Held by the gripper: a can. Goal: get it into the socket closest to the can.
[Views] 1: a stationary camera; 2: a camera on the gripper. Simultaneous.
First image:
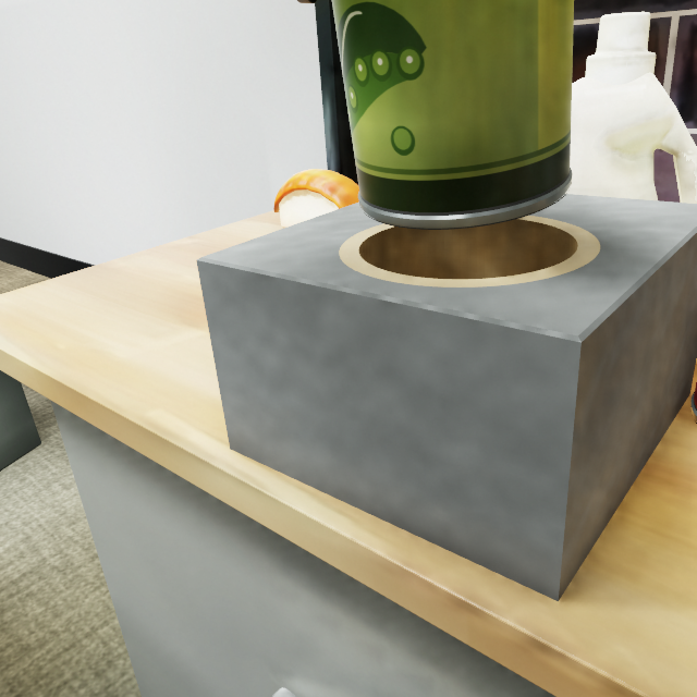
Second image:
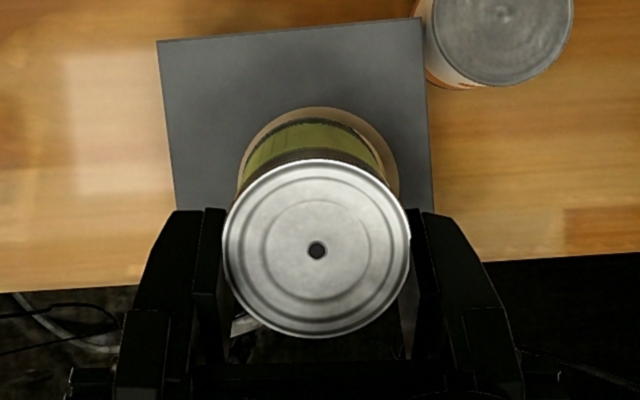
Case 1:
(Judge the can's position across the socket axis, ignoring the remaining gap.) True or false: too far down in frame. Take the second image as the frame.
False
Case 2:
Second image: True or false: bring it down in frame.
True
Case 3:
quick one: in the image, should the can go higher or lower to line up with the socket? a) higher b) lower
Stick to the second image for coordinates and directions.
b
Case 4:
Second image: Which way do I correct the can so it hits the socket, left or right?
right
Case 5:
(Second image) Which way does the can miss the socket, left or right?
left
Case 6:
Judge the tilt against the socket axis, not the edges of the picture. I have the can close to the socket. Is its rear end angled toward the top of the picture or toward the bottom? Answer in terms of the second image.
Bottom
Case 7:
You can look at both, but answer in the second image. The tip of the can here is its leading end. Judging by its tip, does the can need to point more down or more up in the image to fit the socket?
down
